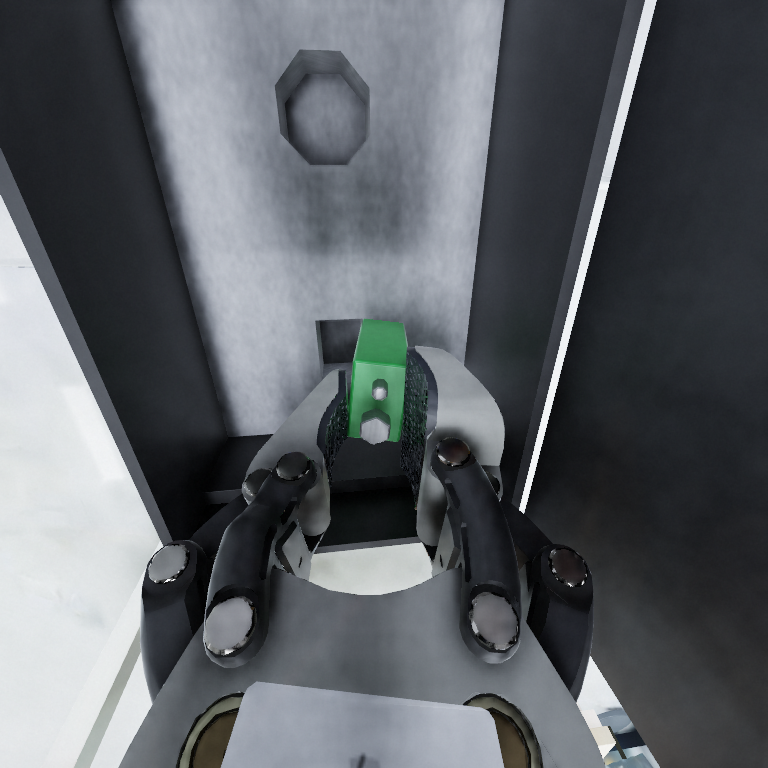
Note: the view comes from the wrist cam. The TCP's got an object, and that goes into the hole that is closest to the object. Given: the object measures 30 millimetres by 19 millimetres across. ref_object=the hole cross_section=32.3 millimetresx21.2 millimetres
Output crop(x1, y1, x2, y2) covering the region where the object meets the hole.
crop(250, 240, 470, 460)
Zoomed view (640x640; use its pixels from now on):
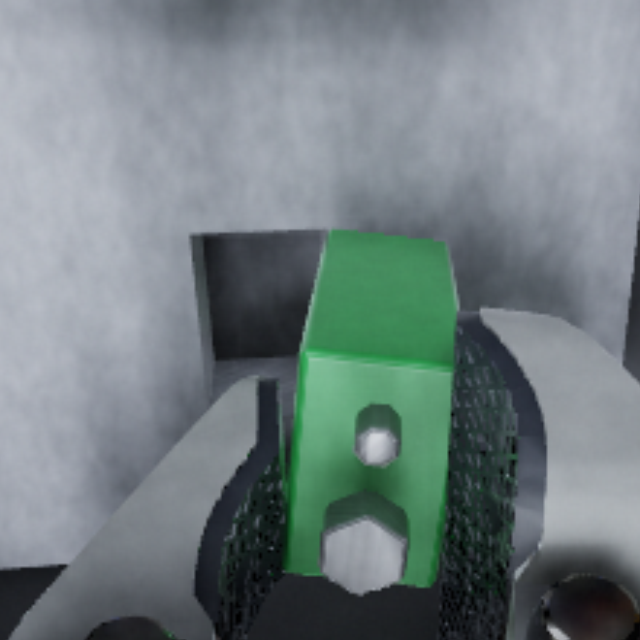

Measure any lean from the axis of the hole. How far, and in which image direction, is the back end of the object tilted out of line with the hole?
7° to the left

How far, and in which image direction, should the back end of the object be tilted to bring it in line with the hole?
7° to the right

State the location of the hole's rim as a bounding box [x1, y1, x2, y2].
[188, 227, 335, 421]

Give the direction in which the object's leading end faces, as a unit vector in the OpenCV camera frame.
[0.00, -0.44, 0.90]

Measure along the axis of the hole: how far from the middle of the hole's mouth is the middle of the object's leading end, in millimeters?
3 mm

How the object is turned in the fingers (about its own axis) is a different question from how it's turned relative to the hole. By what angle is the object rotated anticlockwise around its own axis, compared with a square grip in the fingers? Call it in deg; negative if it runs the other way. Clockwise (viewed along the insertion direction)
-7

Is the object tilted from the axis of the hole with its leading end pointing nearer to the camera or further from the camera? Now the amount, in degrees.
3° further

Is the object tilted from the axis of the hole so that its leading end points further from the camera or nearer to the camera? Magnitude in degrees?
3° further

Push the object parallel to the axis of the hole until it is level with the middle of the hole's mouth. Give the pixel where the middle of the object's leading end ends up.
(375, 317)

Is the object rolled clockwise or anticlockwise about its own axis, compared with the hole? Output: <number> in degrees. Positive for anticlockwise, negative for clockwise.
-7

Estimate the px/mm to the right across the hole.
6.3

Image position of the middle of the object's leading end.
(377, 324)

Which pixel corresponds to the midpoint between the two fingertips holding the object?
(367, 393)

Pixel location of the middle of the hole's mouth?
(265, 328)
